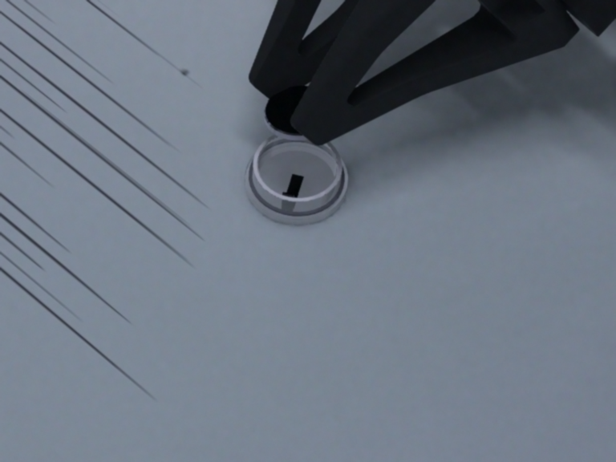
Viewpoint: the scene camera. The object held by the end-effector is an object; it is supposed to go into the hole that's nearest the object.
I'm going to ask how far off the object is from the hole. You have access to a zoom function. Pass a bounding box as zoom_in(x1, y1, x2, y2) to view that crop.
zoom_in(210, 80, 370, 240)
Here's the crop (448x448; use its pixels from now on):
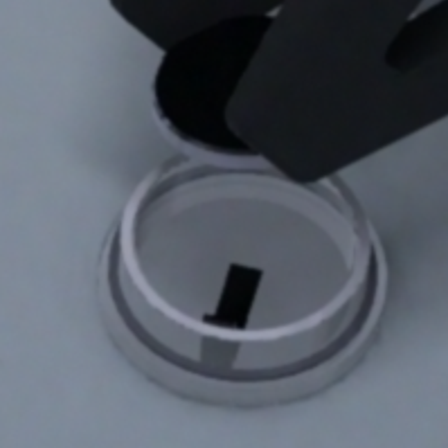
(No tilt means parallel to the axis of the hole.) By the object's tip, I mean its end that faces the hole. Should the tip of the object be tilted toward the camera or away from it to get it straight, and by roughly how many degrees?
Away from the camera, 7.8°
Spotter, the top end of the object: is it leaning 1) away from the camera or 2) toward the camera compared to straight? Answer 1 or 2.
1
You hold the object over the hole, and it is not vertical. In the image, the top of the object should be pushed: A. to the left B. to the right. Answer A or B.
B
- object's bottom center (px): [253, 105]
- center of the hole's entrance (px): [245, 239]
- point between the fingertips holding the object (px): [202, 92]
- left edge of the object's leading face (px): [152, 105]
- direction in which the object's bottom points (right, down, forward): [0.06, 0.69, 0.72]
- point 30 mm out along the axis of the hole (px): [259, 55]
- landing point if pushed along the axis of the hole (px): [243, 237]
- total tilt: 10.1 deg
